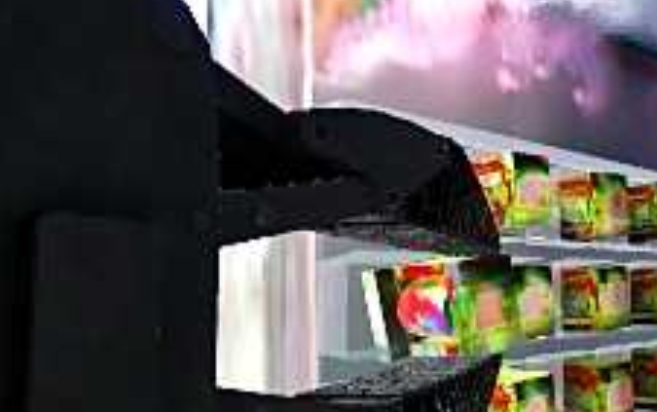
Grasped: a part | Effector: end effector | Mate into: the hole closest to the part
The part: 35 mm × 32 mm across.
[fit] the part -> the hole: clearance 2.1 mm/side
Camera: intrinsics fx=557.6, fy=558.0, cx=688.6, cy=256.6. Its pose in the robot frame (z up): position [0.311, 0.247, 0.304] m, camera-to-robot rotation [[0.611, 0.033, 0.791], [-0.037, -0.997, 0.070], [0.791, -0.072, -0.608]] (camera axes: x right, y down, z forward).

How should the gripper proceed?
Twist the part 11° clockwise, as seen from its rear end. Then guide it straight in.

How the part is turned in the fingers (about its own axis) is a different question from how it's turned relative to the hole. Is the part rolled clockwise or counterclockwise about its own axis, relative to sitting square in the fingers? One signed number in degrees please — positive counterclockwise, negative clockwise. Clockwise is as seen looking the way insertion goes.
+11

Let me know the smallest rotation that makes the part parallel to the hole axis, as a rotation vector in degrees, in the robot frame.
[-1, -2, 0]

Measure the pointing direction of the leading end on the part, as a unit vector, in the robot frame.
[-0.03, 0.01, -1.00]

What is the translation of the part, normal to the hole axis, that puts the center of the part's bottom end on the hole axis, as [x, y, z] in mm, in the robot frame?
[-1.0, 0.6, 0.0]
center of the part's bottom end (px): [410, 305]
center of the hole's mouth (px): [404, 303]
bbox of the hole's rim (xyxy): [346, 249, 453, 362]
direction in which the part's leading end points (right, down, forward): [-0.81, 0.06, 0.58]
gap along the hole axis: 0.0035 m
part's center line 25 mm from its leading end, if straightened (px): [445, 303]
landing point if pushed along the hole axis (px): [406, 305]
